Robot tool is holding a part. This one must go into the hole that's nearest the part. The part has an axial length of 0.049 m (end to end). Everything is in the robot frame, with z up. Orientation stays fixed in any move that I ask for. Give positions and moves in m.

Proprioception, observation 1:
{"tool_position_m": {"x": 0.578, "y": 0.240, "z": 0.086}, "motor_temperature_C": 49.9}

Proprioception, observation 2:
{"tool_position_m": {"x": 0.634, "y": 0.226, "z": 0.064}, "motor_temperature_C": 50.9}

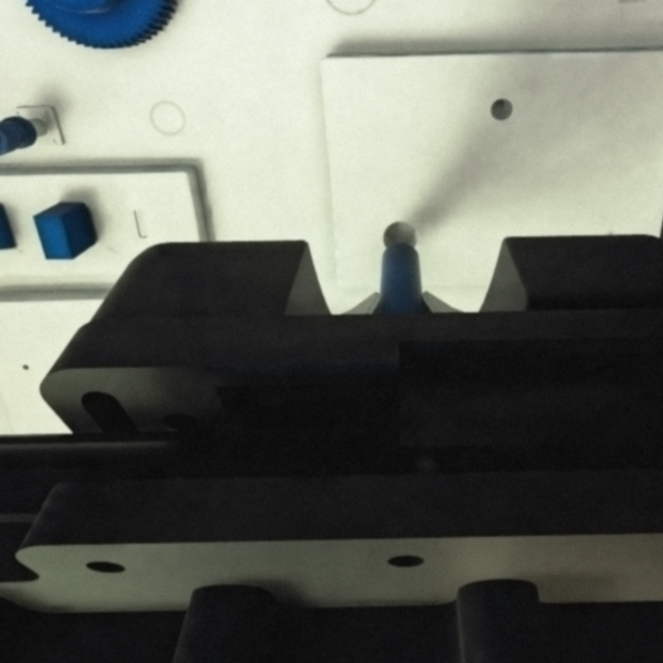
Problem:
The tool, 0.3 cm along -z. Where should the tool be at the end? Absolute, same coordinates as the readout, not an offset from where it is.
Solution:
{"x": 0.634, "y": 0.226, "z": 0.061}

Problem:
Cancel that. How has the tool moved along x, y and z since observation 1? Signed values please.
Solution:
{"x": 0.056, "y": -0.014, "z": -0.022}

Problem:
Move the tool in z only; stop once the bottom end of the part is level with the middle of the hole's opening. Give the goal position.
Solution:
{"x": 0.634, "y": 0.226, "z": 0.049}
